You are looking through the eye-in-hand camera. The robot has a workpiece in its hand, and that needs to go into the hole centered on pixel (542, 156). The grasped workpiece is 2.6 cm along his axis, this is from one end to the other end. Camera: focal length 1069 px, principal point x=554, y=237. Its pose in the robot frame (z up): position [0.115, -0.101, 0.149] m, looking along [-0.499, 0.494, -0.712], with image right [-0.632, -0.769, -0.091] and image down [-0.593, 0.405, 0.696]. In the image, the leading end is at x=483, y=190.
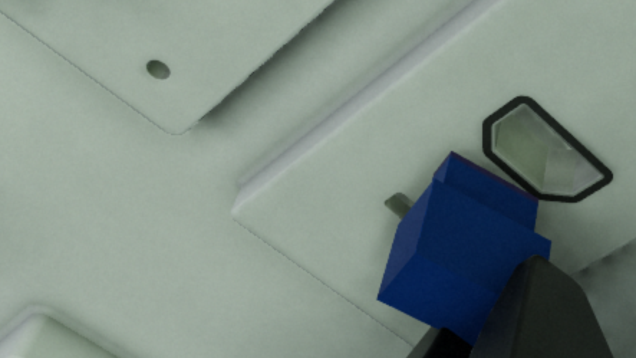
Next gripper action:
Move the workpiece 9 mm right and 5 mm to the near side. Then guide it straight in.

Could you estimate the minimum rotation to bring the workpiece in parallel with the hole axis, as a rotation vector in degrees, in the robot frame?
[-1, 0, 0]

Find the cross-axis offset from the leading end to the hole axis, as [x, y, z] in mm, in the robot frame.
[-3.4, -9.1, 0.0]

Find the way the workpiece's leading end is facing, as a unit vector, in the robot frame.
[-0.01, 0.01, -1.00]

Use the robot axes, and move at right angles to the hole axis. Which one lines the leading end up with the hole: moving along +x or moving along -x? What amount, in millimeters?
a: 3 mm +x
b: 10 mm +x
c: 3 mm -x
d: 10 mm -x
c
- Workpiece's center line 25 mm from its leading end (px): x=460, y=302
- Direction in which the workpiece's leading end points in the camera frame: [0.09, -0.69, 0.72]
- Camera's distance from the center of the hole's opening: 17.6 cm
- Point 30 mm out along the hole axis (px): x=522, y=291
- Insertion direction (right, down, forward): [0.09, -0.70, 0.71]
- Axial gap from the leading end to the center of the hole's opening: 6 mm
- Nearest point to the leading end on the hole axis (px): x=539, y=179
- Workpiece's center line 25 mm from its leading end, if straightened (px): x=459, y=303
